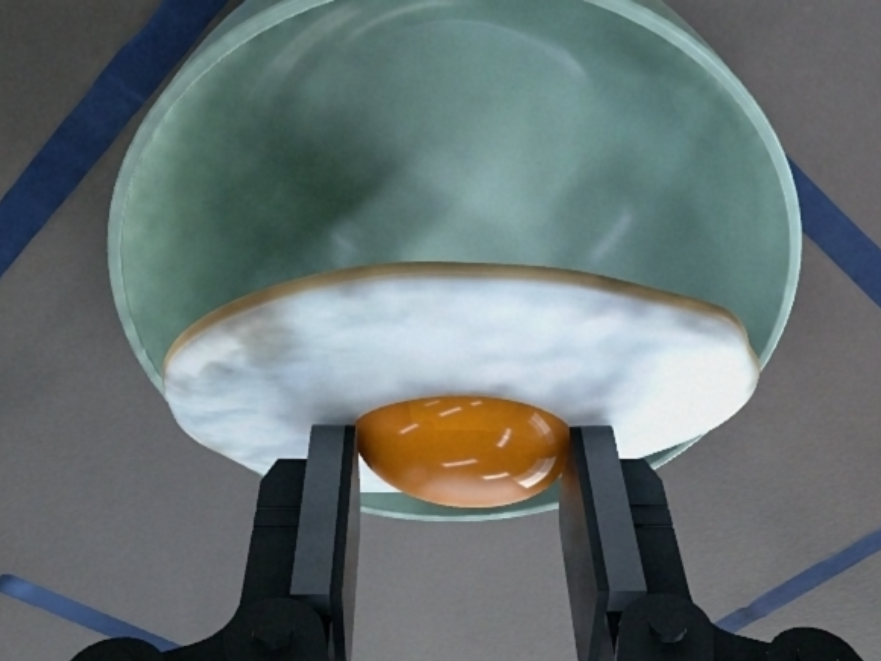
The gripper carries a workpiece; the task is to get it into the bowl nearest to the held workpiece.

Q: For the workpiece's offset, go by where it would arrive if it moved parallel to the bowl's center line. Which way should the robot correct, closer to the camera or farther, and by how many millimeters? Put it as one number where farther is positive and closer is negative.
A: +0.9 mm
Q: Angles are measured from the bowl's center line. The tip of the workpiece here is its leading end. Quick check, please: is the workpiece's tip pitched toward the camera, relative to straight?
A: Yes
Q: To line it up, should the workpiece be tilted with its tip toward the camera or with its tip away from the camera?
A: Tilt it 27° with its tip away from the camera.
